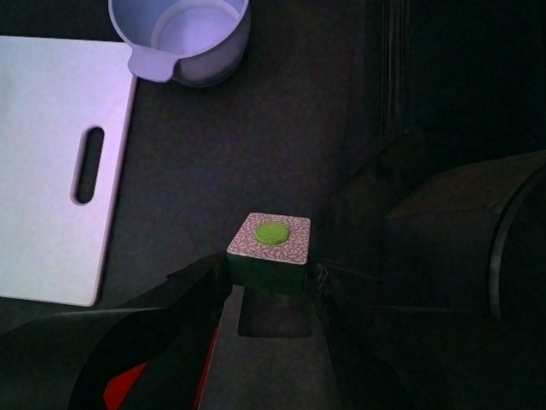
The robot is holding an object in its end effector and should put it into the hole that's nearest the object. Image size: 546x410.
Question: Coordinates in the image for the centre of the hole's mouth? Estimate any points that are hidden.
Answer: (275, 301)

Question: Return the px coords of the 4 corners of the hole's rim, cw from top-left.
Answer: (246, 274), (303, 274), (314, 337), (235, 337)

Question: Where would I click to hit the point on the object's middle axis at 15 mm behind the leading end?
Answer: (273, 242)

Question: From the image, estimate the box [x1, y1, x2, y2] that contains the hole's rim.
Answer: [235, 274, 314, 337]

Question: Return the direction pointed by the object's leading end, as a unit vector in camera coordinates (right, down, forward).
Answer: [0.01, 0.89, 0.47]

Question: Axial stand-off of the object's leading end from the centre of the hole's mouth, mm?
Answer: 28.8 mm

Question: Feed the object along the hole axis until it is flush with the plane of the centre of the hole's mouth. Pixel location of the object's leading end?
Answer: (274, 296)

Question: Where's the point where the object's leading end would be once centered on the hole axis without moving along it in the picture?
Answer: (274, 268)

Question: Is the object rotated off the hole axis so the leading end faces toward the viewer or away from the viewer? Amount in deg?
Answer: 1° toward

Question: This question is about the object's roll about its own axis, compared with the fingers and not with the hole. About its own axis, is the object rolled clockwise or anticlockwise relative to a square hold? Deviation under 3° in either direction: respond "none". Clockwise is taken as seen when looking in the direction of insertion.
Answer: Clockwise

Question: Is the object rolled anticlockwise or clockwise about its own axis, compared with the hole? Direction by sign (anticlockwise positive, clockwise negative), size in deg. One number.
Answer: -11

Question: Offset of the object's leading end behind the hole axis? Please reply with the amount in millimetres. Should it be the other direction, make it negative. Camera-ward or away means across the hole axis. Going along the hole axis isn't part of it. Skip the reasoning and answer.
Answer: 3.3

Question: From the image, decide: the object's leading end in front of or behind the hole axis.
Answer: Behind
